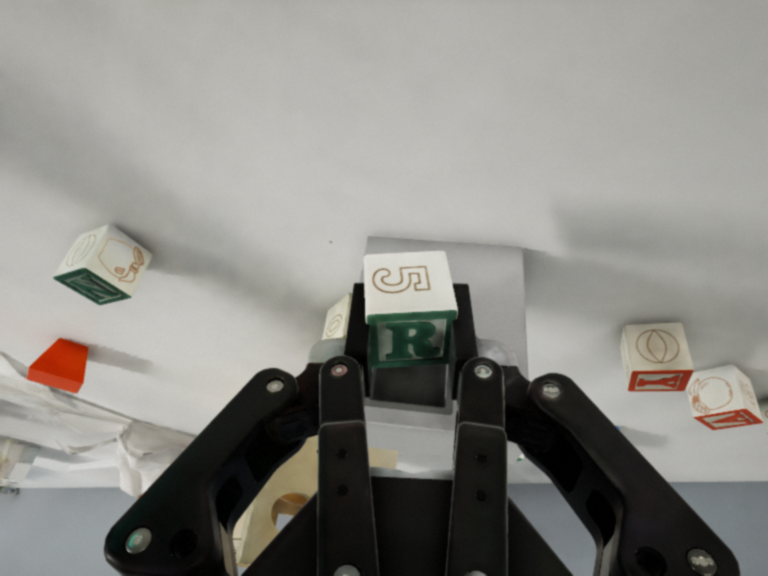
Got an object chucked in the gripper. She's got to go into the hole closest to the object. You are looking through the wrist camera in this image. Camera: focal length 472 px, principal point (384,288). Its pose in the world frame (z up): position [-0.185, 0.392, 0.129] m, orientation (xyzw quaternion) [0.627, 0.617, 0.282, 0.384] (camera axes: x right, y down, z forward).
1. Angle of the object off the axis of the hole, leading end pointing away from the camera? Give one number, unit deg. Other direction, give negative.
-12

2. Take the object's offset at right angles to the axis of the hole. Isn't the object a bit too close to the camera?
No

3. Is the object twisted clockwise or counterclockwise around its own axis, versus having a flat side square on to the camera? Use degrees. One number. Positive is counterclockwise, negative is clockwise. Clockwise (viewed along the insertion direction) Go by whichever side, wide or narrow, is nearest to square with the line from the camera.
5

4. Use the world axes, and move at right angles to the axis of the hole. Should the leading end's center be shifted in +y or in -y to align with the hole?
+y

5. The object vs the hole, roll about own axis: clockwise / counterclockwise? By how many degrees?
counterclockwise, 10°

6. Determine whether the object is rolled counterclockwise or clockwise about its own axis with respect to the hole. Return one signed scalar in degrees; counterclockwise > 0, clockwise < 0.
10

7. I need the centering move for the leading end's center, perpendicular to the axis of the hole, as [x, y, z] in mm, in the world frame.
[0.1, 1.9, 4.8]

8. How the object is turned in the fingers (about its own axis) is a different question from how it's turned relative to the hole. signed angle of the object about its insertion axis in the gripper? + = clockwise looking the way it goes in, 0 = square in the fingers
-5°

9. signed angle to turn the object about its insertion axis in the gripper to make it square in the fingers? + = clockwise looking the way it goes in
+5°

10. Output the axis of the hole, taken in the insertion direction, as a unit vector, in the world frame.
[1.00, -0.04, 0.00]

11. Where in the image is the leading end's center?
(407,335)

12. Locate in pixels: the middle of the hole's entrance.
(410,368)

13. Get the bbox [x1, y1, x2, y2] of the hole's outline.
[368, 332, 449, 407]

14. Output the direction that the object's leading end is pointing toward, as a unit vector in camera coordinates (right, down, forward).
[0.03, 0.71, 0.70]

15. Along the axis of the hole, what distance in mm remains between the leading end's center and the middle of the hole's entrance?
19.6 mm

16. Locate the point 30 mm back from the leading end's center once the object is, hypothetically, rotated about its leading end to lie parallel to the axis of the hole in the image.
(407,293)

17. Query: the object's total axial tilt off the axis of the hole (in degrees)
12°
